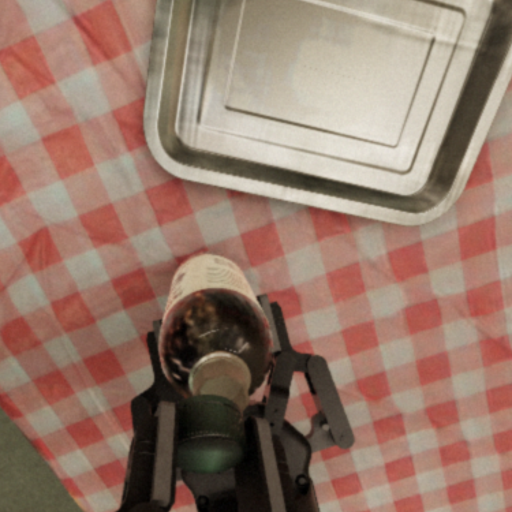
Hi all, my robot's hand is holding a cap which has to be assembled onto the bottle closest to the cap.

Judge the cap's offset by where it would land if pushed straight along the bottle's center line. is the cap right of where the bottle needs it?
no

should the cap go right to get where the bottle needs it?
yes

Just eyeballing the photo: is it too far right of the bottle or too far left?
It's too far left.

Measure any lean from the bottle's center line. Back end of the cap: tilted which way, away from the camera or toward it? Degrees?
Away from the camera, 20°

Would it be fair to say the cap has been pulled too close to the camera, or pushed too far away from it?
pushed

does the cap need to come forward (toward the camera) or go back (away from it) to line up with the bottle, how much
forward, 2.9 mm
